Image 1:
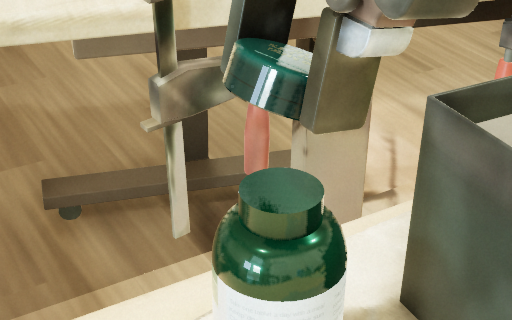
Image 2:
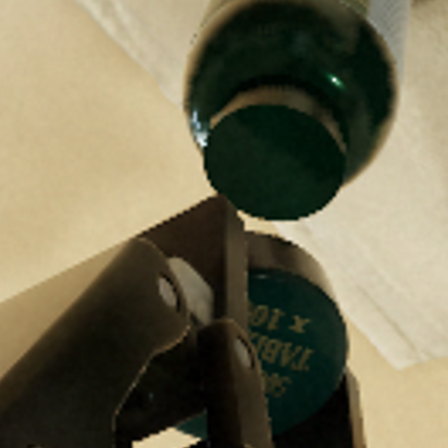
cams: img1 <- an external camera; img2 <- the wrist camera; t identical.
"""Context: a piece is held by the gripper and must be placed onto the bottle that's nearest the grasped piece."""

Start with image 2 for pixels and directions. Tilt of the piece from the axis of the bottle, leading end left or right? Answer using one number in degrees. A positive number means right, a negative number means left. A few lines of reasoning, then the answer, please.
Leading end at (233, 320)
10 mm back along its center line: (241, 350)
If it were straight, that would be at (224, 357)
The difference has a component of 14.3 px right
At about 5.44 px/mm, that's 14.3 / 5.44 = 2.6 mm
Its tail end leans asin(2.6 / 10) = 15° that way, so its leading end points left
Answer: -15

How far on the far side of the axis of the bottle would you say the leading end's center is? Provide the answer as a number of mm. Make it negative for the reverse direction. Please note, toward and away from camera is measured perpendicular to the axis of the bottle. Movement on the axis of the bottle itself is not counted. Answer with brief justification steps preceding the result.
Image 2: leading end at (233, 320), bottle at (272, 165)
Image 1: leading end at (281, 99), bottle at (281, 189)
Let g be the gap along the axis, d the offset away from image 2's camera, and s the offset to the right in image 2
s ≈ -0.3 mm
In image 2 it looks 30.1 mm out along the axis: 0.6 g + 0.8 d = 30.1
In image 1 it looks 28.9 mm out along the axis: 0.84 g - 0.54 d - 0.04 s = 28.9
Solving: g = 39.5 mm, d = 8.0 mm
Answer: 8.0

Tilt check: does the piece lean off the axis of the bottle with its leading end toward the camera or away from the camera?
away

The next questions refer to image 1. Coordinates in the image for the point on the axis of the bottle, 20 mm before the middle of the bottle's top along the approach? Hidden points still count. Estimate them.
(283, 140)

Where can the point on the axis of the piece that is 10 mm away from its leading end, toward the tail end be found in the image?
(291, 70)

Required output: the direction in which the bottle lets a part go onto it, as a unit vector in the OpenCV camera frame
[-0.01, 0.86, 0.51]

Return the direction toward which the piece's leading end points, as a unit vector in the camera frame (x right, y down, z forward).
[-0.30, 0.90, 0.32]

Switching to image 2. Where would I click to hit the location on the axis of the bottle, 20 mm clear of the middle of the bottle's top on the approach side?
(258, 224)

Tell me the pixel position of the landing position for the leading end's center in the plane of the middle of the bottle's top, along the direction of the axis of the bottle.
(264, 194)

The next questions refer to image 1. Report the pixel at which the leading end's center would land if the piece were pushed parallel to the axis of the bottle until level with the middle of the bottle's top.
(278, 202)

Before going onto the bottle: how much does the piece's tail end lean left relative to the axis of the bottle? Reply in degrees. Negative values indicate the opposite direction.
-16

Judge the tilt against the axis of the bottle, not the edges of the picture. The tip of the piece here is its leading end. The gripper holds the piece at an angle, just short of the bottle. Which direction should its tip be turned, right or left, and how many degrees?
Right, 16 degrees

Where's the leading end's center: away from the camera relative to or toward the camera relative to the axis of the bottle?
toward
